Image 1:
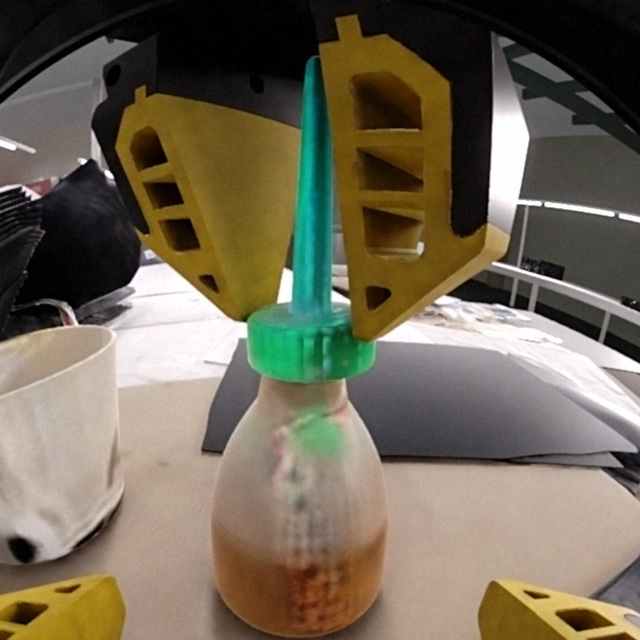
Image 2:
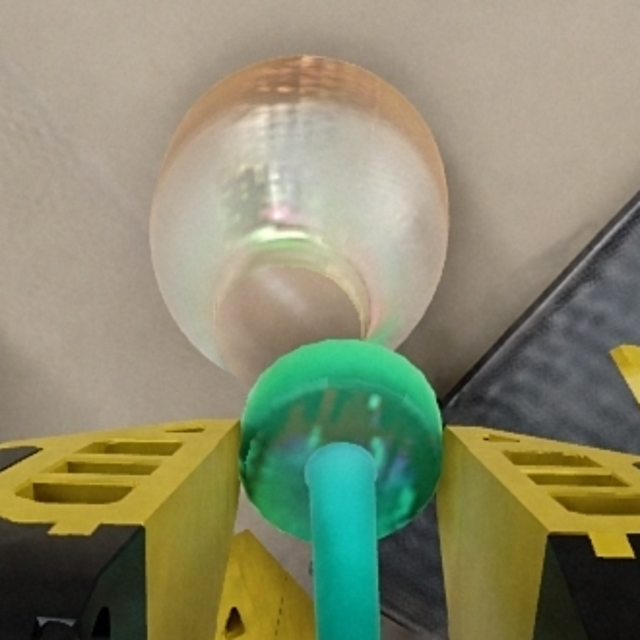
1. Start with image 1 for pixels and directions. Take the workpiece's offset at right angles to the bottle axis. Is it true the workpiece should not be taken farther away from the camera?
No
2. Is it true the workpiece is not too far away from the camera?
Yes
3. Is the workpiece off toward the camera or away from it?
toward
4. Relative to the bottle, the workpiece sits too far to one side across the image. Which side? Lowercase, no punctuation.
right
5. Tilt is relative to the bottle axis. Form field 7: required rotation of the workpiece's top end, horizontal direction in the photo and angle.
Right, 3°
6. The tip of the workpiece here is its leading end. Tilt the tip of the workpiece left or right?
Left
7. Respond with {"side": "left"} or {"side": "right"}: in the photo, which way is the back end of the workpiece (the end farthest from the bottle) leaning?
{"side": "left"}
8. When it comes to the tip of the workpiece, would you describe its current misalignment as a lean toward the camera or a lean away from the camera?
Away
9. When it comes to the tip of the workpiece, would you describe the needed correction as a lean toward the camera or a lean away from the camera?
Toward
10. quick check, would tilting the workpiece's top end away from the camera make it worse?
no
